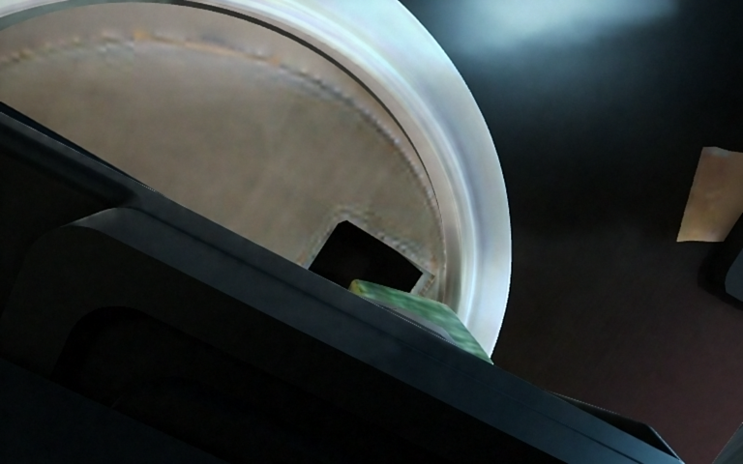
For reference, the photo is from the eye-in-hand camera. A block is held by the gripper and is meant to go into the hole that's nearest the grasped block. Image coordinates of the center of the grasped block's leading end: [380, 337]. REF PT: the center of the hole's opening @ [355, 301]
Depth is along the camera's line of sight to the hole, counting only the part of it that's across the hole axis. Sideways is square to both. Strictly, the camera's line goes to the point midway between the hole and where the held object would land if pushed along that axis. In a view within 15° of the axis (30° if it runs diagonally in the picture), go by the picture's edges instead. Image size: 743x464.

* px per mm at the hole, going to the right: 3.6
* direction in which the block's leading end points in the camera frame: [-0.25, -0.35, 0.90]
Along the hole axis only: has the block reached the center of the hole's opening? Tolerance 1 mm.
no
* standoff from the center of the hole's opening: 8.5 mm
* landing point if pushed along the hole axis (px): [370, 322]
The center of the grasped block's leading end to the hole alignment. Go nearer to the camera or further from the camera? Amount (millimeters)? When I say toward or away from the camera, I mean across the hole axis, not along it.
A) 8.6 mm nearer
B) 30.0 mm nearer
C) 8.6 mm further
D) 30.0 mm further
A
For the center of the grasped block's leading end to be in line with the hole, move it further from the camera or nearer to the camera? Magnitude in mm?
nearer, 8.6 mm
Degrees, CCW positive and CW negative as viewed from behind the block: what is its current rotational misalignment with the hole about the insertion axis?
13°
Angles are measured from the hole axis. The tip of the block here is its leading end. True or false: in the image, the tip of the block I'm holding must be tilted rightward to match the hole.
False
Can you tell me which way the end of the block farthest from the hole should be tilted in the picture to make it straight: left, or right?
Right
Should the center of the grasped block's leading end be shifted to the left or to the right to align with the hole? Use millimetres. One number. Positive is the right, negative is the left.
-0.6
